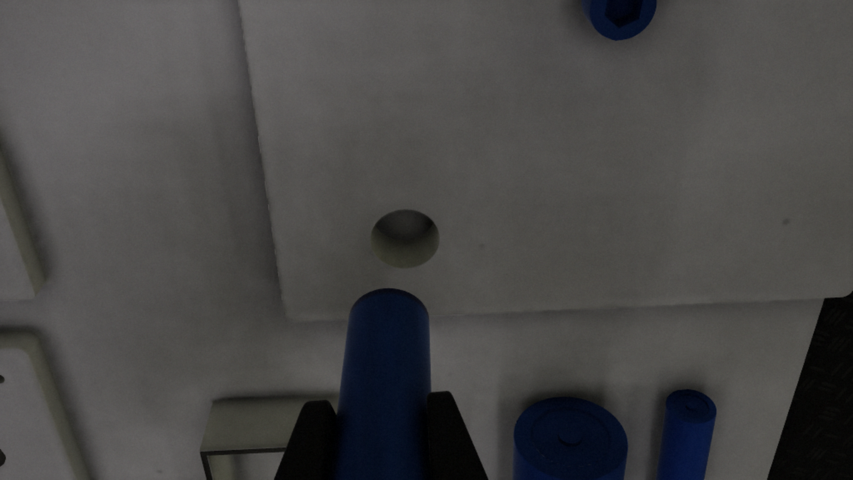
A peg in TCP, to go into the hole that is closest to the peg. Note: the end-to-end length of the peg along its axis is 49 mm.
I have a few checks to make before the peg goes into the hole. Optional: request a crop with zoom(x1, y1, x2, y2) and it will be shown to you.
zoom(130, 20, 590, 480)
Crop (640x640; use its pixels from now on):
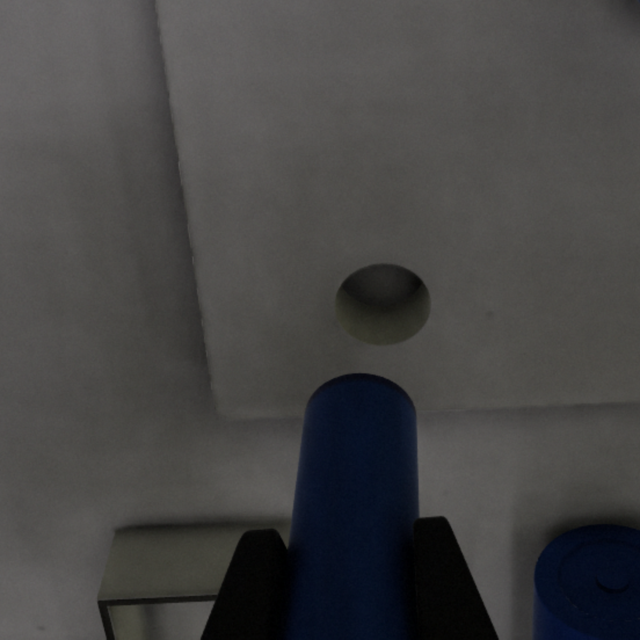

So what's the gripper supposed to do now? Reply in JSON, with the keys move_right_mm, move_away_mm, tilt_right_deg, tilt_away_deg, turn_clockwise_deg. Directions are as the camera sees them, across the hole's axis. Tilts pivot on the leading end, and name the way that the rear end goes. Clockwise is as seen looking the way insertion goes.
{"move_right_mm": 4.0, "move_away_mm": 5.0, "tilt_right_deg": 2, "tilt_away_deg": 0, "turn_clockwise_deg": 0}
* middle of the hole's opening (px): (382, 306)
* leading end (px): (360, 417)
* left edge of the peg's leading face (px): (304, 417)
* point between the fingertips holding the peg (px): (338, 537)
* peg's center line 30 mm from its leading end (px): (353, 571)
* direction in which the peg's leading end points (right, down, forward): [-0.01, -0.52, 0.86]
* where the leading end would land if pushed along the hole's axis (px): (359, 282)
